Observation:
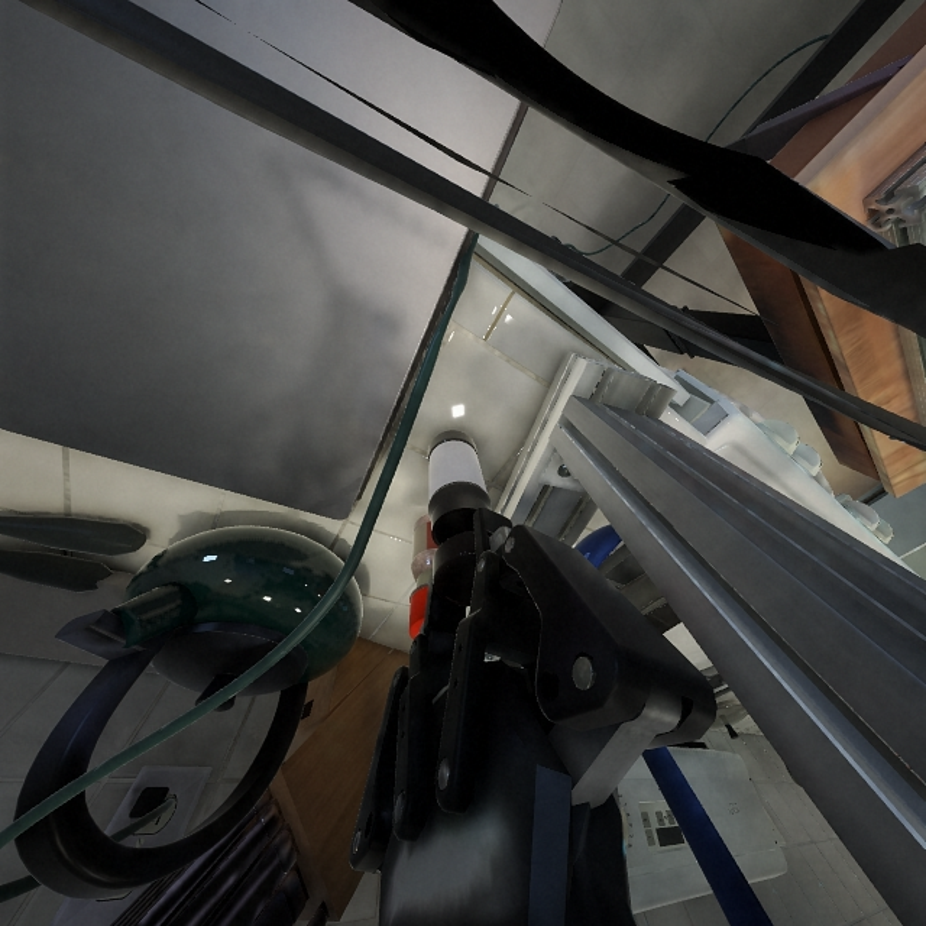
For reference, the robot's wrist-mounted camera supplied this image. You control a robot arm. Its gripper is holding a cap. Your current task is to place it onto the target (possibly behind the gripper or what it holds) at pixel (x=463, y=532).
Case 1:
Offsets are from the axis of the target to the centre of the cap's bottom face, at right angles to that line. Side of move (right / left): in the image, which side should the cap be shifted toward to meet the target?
Left
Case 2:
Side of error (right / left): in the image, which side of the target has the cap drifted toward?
Right
